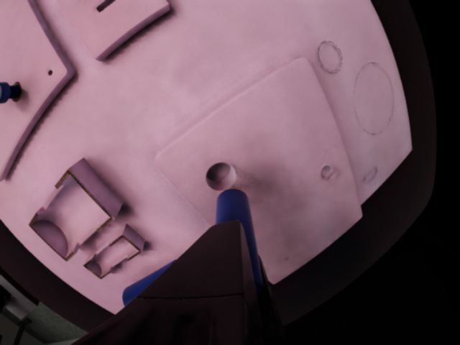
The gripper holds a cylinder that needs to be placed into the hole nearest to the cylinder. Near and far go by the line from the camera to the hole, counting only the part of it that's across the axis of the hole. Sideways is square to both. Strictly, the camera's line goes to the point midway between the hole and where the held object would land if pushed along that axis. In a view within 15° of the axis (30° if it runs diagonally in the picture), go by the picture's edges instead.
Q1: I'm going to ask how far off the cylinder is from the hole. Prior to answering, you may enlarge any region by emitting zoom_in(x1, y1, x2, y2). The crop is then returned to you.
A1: zoom_in(190, 160, 290, 260)
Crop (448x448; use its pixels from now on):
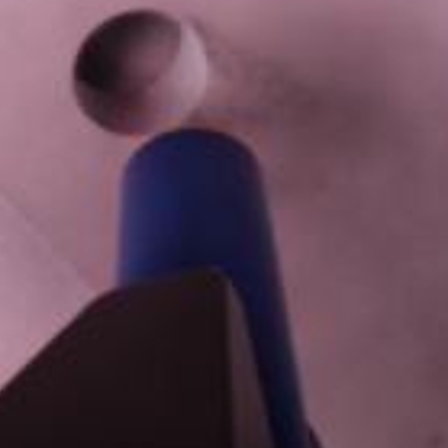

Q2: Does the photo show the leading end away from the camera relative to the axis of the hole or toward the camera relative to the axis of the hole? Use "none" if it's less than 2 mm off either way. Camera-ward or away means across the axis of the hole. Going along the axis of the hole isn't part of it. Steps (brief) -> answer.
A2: Leading end at x=192, y=188, hole at x=140, y=74
Gap along the axis ≈ 20.9 mm
Pushed straight in, it lands at x=154, y=109
Its miss has a component of 37.5 px away from the camera
Scale that way ≈ 7.15 px/mm
Offset = 37.5 / 7.15 = 5.2 mm
Answer: away

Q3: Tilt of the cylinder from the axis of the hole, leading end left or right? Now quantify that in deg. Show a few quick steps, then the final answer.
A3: Leading end at x=192, y=188
10 mm back along its center line: x=195, y=246
If it were straight, that would be at x=216, y=236
The difference has a component of 22.2 px left
At about 10.22 px/mm, that's 22.2 / 10.22 = 2.2 mm
Its back end leans asin(2.2 / 10) = 13° that way, so its leading end points right
Answer: right, 13 deg

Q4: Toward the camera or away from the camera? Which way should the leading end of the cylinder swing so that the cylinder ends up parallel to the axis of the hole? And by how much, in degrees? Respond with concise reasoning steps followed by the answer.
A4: Leading end at x=192, y=188
10 mm back along its center line: x=195, y=246
If it were straight, that would be at x=216, y=236
The difference has a component of 1.0 px away from the camera
At about 8.27 px/mm, that's 1.0 / 8.27 = 0.1 mm
Its back end leans asin(0.1 / 10) = 1° that way, so its leading end points toward the camera
Answer: away, 1 deg
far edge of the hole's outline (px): x=166, y=129
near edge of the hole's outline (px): x=112, y=17
